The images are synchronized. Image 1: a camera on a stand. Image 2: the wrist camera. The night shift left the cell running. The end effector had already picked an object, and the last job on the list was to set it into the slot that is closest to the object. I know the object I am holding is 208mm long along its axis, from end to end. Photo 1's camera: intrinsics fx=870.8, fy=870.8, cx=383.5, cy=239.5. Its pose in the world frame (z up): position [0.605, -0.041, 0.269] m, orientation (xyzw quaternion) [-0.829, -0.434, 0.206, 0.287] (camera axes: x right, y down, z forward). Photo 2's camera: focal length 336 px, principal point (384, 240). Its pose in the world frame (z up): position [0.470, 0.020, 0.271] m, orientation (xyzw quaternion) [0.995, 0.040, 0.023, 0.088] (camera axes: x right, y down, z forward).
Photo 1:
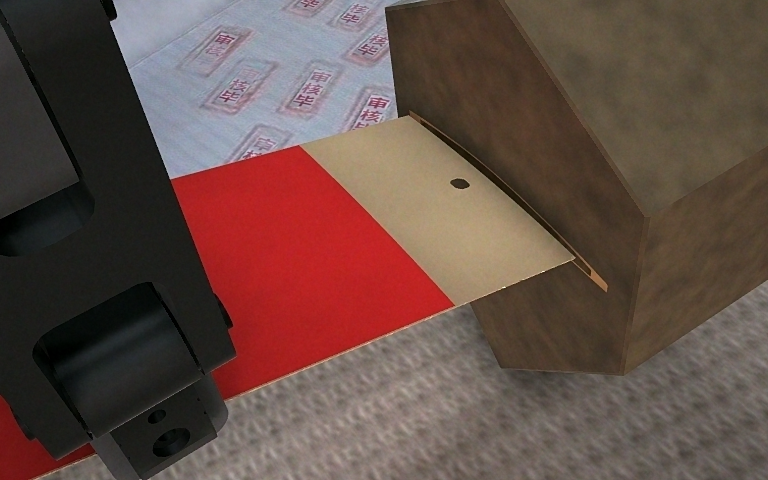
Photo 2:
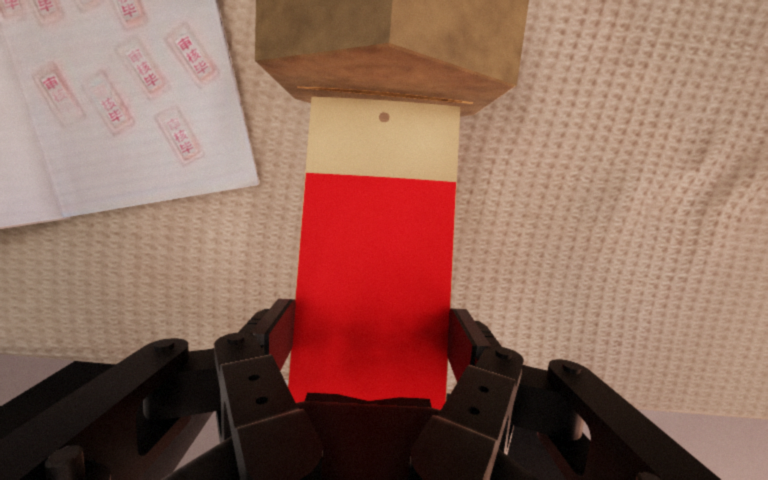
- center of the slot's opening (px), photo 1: (497, 185)
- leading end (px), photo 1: (485, 178)
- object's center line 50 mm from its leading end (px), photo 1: (320, 232)
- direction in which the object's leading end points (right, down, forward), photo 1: [0.83, -0.29, 0.47]
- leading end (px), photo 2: (386, 100)
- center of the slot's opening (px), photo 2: (385, 94)
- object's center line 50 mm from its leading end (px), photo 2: (379, 206)
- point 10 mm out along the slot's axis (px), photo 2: (384, 115)
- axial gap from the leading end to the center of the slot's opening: 4.2 mm
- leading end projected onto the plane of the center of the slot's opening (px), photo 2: (387, 91)
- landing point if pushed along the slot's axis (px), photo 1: (498, 171)

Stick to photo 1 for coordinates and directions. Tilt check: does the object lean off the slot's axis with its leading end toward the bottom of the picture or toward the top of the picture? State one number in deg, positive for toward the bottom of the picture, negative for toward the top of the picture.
+8

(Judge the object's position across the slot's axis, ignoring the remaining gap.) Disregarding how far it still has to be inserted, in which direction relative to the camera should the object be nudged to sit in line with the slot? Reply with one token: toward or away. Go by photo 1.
away

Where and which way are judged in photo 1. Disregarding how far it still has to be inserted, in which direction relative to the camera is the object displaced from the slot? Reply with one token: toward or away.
toward

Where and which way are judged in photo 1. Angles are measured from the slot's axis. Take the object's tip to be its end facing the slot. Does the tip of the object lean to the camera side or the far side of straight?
It leans to the far side, by 11°.

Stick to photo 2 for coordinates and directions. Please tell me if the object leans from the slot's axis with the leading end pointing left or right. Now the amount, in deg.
left, 1°

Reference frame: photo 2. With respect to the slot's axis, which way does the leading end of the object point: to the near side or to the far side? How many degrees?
far side, 14°

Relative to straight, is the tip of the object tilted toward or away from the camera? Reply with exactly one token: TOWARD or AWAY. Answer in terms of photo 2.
AWAY
